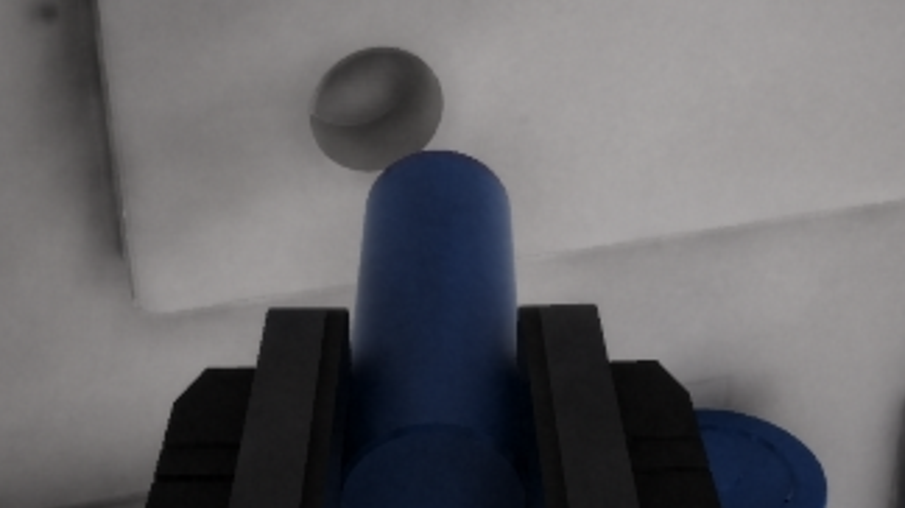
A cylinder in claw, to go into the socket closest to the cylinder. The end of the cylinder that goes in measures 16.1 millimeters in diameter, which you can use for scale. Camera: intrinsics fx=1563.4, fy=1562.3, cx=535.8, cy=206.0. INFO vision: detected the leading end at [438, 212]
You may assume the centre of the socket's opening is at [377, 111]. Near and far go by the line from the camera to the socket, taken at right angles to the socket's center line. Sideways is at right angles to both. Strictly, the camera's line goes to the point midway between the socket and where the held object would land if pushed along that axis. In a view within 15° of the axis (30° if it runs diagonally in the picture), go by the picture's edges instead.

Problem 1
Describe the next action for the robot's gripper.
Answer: Tilt the cylinder's tail end 13.4° to the right and 7.4° further from the camera, pivoting on its leading end. Then push it straight in.
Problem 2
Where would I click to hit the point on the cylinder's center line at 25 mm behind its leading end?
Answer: [439, 336]
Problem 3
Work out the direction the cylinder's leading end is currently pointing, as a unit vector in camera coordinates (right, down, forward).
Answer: [-0.06, -0.47, 0.88]
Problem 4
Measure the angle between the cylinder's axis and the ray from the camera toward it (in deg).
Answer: 28.2°
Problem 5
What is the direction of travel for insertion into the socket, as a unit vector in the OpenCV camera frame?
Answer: [-0.32, -0.46, 0.83]
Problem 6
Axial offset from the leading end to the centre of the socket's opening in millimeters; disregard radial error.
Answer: 26.8 mm
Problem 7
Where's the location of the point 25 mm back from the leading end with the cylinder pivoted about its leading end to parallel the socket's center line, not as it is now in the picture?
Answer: [507, 333]
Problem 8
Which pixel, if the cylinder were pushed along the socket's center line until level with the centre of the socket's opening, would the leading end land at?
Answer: [380, 112]
